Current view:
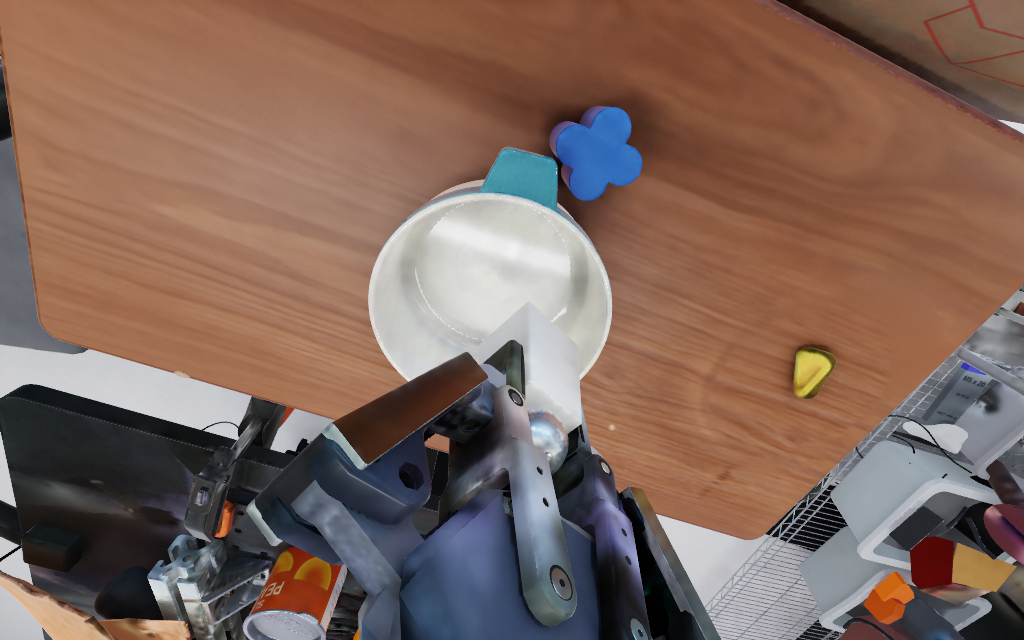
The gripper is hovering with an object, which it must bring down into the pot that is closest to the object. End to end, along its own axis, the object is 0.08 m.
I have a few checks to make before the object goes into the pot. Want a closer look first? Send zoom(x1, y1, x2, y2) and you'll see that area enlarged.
zoom(310, 0, 860, 550)
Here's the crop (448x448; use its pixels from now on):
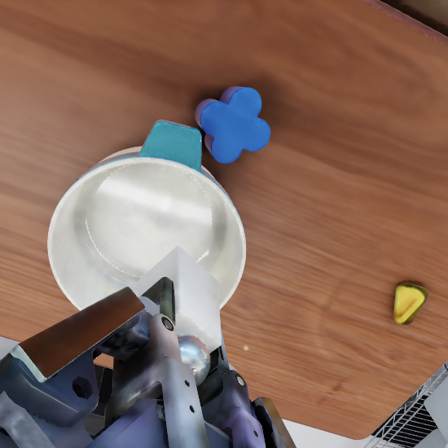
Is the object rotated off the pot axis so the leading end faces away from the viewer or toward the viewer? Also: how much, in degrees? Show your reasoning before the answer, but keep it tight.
If it were straight, the object would be seen about 31° from end-on
It's seen about 31° from end-on
Its rear end leans 31 - 31 = 0°
=> 0 deg
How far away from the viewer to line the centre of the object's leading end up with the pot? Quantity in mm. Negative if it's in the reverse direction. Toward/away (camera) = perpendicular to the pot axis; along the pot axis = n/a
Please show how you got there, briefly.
Leading end at [177, 281], pot at [147, 259]
Gap along the axis ≈ 12.1 mm
Pushed straight in, it lands at [177, 271]
Its miss has a component of 11.3 px away from the viewer
Scale that way ≈ 1.38 px/mm
Offset = 11.3 / 1.38 = 8.2 mm
=> -8.2
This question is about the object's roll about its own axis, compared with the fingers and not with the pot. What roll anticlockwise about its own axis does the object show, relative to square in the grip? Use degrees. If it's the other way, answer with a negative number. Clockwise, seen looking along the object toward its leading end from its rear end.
-1
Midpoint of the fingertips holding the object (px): [179, 309]
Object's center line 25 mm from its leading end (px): [178, 304]
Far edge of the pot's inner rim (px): [146, 333]
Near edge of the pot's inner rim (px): [148, 162]
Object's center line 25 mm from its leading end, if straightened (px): [178, 305]
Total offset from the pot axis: 21.0 mm
